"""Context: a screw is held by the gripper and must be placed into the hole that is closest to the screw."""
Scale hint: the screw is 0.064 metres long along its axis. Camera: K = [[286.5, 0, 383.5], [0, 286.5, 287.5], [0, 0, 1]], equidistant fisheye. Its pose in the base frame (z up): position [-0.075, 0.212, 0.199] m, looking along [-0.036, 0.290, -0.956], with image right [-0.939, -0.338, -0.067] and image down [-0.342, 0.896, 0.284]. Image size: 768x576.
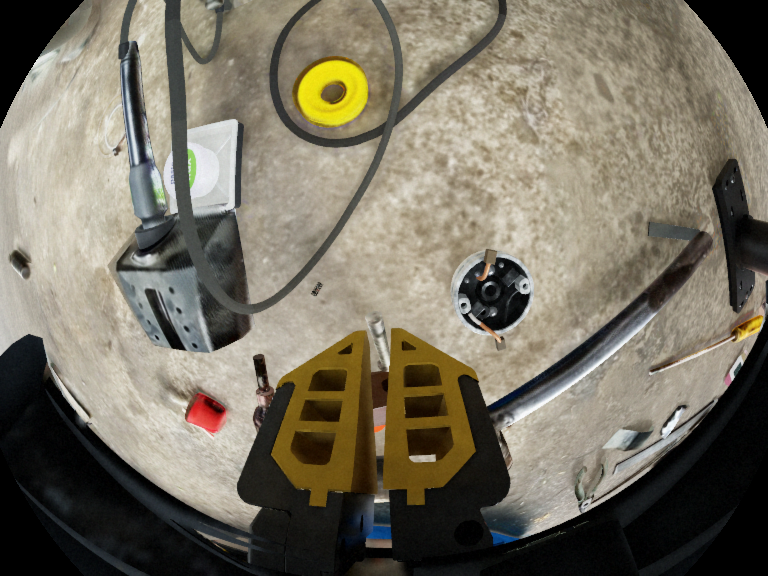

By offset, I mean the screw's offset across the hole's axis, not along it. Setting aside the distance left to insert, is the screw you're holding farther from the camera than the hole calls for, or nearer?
Nearer
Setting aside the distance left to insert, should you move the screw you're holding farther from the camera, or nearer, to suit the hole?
Farther
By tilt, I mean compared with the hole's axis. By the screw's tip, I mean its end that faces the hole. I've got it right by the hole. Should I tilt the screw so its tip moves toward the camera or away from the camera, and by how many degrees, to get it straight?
Tip toward the camera, 15°
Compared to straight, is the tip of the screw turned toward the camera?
No
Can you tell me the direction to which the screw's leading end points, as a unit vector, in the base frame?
[-0.26, 0.66, -0.71]
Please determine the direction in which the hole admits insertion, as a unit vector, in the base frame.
[-0.38, 0.78, -0.50]
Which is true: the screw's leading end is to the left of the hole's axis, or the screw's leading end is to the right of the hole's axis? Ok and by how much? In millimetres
0 mm
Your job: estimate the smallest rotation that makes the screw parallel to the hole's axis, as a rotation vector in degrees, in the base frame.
[13, 8, 2]
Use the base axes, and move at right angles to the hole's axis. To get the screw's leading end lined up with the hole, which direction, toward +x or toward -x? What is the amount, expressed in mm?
1 mm +x
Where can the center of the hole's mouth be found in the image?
(391, 384)
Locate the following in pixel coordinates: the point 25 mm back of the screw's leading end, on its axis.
(383, 351)
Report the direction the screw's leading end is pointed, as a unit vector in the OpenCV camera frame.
[0.07, 0.48, 0.88]
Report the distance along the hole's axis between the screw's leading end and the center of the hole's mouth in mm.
30 mm
